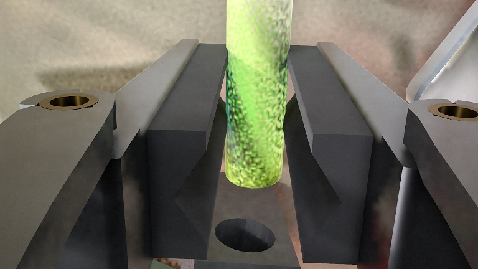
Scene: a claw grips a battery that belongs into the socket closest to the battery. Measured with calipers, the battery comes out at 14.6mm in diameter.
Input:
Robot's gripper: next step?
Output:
Tilt the battery's rear end 7° to the right and 5° further from the camera, pivoting on its leading end. Then push it straight in.
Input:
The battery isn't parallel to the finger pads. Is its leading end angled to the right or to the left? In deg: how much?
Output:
0°
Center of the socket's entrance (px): (245, 234)
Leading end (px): (253, 175)
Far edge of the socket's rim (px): (247, 218)
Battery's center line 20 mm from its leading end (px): (255, 103)
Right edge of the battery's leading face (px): (281, 177)
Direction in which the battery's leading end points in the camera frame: [-0.02, 0.91, 0.42]
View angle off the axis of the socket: 58°
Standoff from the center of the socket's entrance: 18.3 mm
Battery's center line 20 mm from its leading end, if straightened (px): (265, 102)
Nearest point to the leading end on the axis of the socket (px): (255, 174)
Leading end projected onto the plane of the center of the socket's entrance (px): (243, 235)
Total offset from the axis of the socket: 0.8 mm
